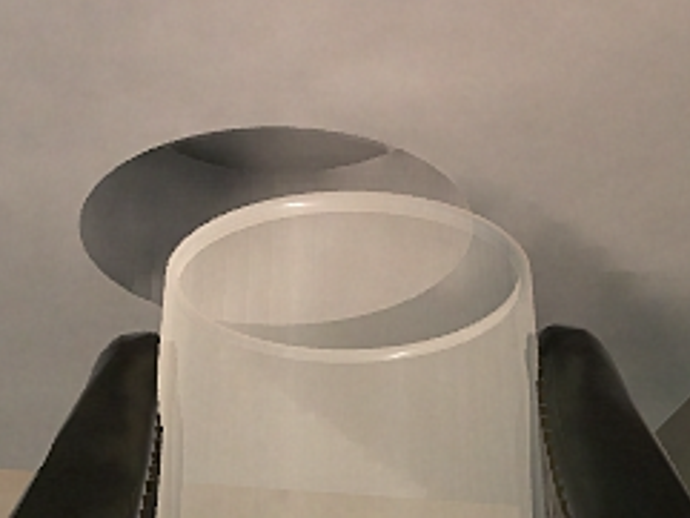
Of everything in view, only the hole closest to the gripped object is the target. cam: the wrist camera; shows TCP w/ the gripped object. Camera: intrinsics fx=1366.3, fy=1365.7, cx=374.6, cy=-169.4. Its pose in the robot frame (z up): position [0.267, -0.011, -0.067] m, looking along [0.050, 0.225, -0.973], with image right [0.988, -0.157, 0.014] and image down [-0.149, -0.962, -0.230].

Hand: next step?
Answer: Move the gripped object 5 mm to the left. Then slide it straight in.
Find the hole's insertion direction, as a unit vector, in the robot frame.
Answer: [0.12, 0.84, -0.53]
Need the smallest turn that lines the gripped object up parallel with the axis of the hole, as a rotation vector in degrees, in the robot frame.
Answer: [-2, 1, 1]
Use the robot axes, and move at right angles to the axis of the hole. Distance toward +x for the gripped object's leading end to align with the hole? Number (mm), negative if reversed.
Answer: -5
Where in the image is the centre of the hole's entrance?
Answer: [277, 235]
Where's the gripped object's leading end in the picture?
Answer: [348, 279]
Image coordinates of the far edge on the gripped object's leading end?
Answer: [345, 353]
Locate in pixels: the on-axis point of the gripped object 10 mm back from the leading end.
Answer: [348, 424]
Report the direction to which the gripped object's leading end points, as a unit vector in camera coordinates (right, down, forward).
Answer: [-0.01, -0.73, 0.69]
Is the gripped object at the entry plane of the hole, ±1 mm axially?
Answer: no
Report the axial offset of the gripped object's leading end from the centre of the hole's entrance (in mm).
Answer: 4
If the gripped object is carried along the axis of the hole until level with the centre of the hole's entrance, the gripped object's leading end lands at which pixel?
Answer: [348, 230]
